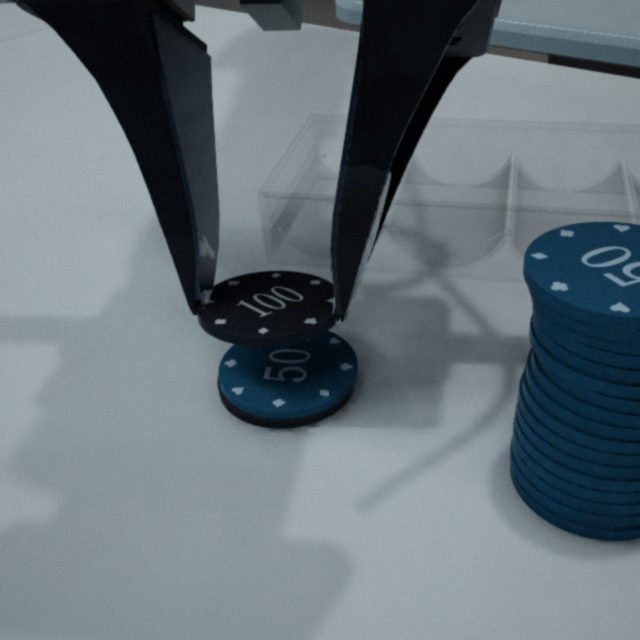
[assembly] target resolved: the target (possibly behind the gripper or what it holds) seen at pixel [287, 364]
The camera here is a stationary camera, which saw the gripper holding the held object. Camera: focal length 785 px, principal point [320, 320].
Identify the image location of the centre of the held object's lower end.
[270, 310]
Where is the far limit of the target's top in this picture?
[283, 324]
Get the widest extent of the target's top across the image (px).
140 px
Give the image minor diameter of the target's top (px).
85 px
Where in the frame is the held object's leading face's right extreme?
[342, 305]
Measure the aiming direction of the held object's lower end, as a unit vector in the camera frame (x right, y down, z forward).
[0.03, 0.88, 0.47]
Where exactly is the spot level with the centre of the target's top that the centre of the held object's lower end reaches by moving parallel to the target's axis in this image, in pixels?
[276, 362]
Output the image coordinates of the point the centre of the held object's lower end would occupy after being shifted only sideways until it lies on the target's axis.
[282, 312]
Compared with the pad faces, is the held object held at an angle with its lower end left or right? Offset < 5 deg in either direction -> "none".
none
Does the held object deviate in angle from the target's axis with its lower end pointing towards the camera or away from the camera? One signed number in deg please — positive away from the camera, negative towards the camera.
-6
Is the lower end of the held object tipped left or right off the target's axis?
left
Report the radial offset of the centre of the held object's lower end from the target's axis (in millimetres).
3.5 mm
